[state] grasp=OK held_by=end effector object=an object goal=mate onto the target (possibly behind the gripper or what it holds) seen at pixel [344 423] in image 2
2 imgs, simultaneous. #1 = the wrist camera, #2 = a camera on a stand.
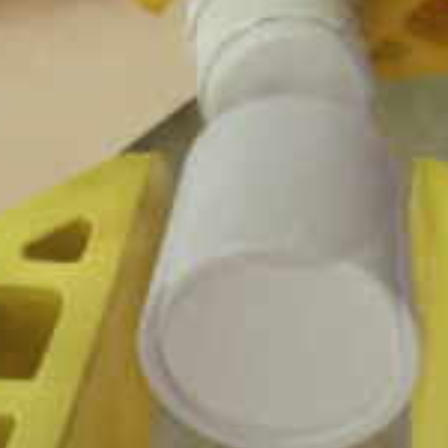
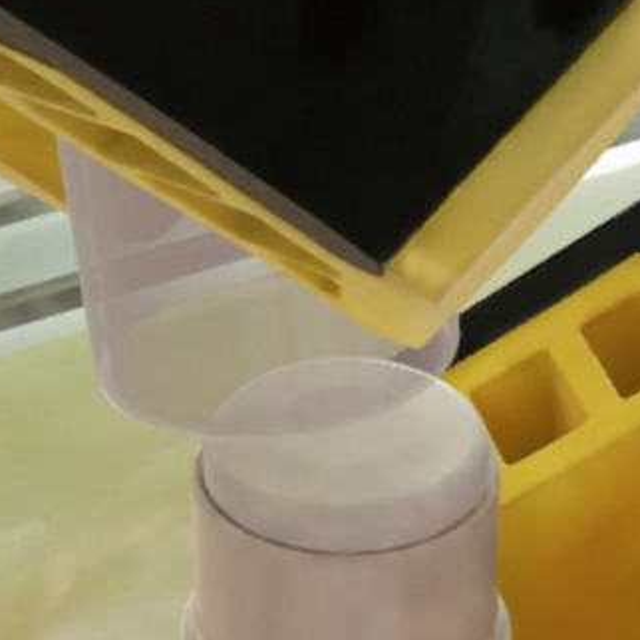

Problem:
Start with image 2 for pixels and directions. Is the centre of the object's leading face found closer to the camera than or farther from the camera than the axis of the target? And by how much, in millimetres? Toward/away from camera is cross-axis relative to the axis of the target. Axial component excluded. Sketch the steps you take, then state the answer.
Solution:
Image 2: leading end at [277, 354], target at [344, 423]
Image 1: leading end at [291, 188], target at [289, 108]
Let g be the gap along the axis, d the offset away from image 2's camera, and s the offset to the right in image 2
s ≈ -4.7 mm
In image 2 it looks 4.8 mm out along the axis: 0.83 g + 0.56 d + 0.01 s = 4.8
In image 1 it looks 9.2 mm out along the axis: 0.52 g - 0.65 d - 0.55 s = 9.2
Solving: g = 8.3 mm, d = -3.6 mm
Answer: 3.6 mm closer
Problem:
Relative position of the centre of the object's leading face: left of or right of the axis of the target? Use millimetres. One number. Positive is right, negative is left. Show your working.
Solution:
Leading end at [277, 354], target at [344, 423]
Gap along the axis ≈ 8.3 mm
Pushed straight on, it lands at [280, 453]
Its miss has a component of 65.0 px left
Scale that way ≈ 13.97 px/mm
Offset = 65.0 / 13.97 = 4.7 mm
Answer: -4.7
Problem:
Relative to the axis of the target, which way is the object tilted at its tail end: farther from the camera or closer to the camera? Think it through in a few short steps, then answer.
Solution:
If it were straight, the object would be seen about 57° from end-on
It's seen about 63° from end-on
Its tail end leans 63 - 57 = 6° farther from the camera, so its leading end points closer to the camera
Answer: farther
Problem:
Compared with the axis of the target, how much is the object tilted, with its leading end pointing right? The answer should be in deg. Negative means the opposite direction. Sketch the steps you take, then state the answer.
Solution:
Leading end at [277, 354]
10 mm back along its center line: [261, 222]
If it were straight, that would be at [273, 229]
The difference has a component of 12.4 px left
At about 14.81 px/mm, that's 12.4 / 14.81 = 0.8 mm
Its tail end leans asin(0.8 / 10) = 5° that way, so its leading end points right
Answer: 5
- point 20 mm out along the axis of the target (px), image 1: [305, 209]
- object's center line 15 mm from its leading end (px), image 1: [284, 275]
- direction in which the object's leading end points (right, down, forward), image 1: [0.09, -0.42, 0.90]
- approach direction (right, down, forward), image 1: [-0.04, -0.43, 0.90]
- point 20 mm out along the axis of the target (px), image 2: [341, 179]
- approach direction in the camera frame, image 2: [0.03, 0.76, 0.64]
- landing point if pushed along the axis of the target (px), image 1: [285, 149]
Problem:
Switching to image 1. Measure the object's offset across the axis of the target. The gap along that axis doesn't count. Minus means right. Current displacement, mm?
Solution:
1.2 mm
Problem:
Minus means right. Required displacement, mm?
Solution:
-1.2 mm
